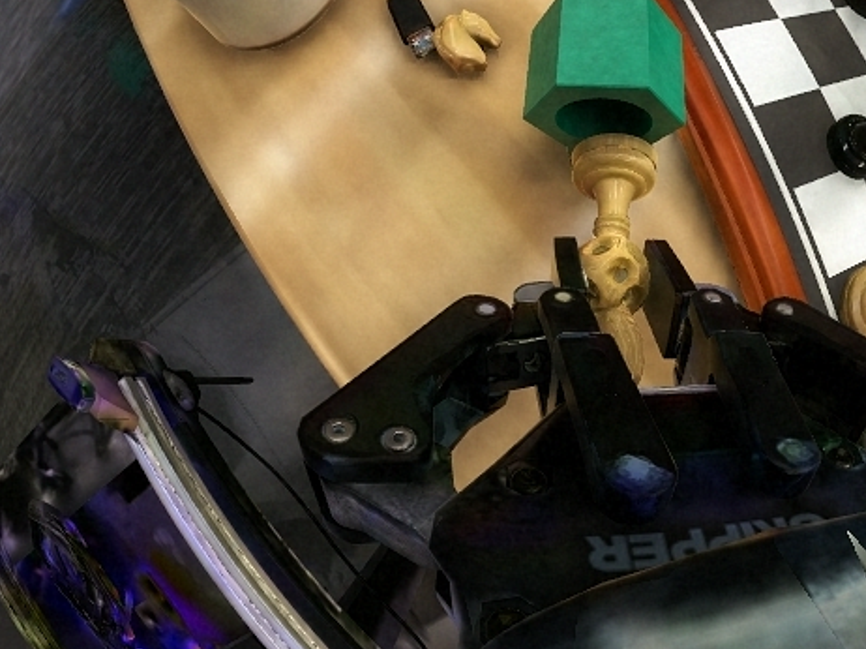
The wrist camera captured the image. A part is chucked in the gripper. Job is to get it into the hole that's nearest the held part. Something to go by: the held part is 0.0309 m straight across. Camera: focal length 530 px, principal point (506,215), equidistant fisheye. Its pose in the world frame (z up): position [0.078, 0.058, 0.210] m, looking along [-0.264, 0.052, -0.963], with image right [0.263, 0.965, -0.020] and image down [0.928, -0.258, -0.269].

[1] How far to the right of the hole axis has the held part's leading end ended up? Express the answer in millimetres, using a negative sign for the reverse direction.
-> +4.1

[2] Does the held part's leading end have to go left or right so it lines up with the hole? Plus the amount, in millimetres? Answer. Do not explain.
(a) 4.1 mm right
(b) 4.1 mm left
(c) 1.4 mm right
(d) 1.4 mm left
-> b

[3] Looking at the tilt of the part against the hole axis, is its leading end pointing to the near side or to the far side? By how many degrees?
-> Far side, 11.8°

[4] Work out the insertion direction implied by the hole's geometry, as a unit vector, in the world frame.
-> [-0.93, 0.36, 0.00]

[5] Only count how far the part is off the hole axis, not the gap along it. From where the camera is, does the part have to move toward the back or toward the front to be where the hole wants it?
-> front

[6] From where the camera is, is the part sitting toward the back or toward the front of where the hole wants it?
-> back

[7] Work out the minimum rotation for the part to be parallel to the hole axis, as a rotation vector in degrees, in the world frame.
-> [4, 11, 1]

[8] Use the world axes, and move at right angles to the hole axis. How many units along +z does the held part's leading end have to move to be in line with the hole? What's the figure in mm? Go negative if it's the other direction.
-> +21.1
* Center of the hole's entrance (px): (603,122)
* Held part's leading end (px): (614,159)
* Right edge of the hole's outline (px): (652,124)
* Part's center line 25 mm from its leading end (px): (612,222)
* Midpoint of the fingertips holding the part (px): (606,263)
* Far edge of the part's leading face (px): (613,182)
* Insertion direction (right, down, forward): [0.11, -0.96, 0.27]
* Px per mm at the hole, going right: 3.1
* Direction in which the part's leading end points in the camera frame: [0.12, -0.88, 0.46]
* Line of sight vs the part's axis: 55.8°
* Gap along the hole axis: 3.7 mm
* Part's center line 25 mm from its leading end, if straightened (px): (611,227)
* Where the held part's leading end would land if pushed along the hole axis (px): (614,149)
